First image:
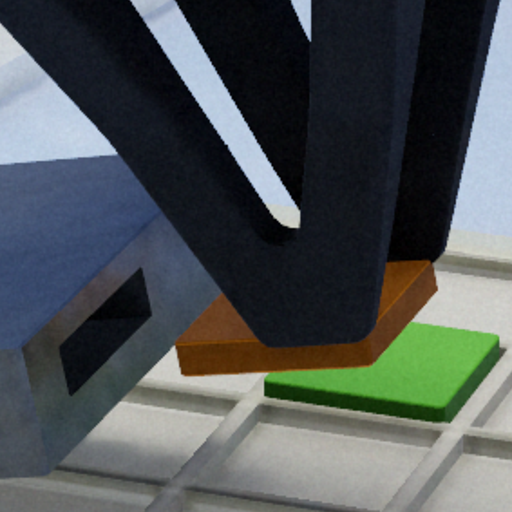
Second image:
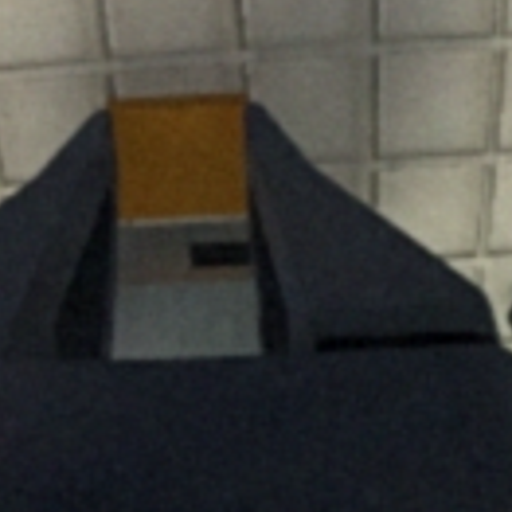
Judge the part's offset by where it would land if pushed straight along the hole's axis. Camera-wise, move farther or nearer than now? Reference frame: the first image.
Nearer
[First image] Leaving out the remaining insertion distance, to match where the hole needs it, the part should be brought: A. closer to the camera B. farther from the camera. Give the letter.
A
